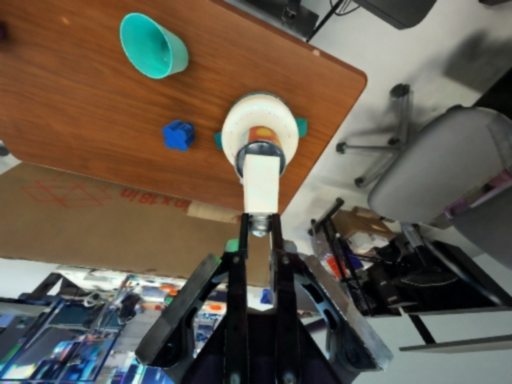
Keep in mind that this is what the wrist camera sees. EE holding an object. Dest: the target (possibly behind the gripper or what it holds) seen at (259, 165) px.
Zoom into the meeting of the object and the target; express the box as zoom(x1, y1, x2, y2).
zoom(160, 80, 370, 290)
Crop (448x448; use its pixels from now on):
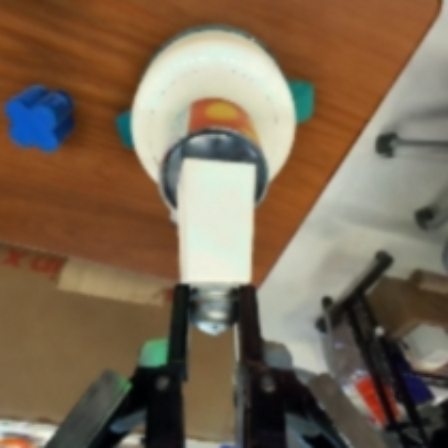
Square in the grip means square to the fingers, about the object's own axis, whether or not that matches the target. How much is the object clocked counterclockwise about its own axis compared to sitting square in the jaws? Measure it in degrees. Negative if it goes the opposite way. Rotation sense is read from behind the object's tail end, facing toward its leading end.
-10
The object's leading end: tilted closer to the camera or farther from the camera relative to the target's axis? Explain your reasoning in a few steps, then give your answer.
If it were straight, the object would be seen about 29° from end-on
It's seen about 63° from end-on
Its tail end leans 63 - 29 = 34° farther from the camera, so its leading end points closer to the camera
Answer: Closer
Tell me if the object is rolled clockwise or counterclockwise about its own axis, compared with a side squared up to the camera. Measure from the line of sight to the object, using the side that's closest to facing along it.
Clockwise
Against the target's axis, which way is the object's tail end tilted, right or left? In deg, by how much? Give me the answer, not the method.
1° left
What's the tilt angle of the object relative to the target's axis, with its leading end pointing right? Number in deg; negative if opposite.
+1
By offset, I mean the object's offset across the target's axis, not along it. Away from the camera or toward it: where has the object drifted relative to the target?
Toward it
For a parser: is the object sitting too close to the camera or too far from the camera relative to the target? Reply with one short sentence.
It is too close to the camera.
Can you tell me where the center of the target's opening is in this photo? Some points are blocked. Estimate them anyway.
(213, 182)
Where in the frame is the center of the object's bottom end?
(213, 176)
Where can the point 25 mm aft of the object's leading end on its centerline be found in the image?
(213, 221)
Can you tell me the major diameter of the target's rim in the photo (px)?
100
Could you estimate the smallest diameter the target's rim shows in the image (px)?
88
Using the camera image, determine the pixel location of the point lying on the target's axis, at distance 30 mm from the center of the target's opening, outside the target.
(214, 212)
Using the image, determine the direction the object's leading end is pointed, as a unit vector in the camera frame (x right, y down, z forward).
[0.00, -0.96, 0.27]
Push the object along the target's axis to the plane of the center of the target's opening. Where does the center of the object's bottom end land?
(213, 164)
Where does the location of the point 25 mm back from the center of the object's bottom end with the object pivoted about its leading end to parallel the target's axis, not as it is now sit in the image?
(214, 202)
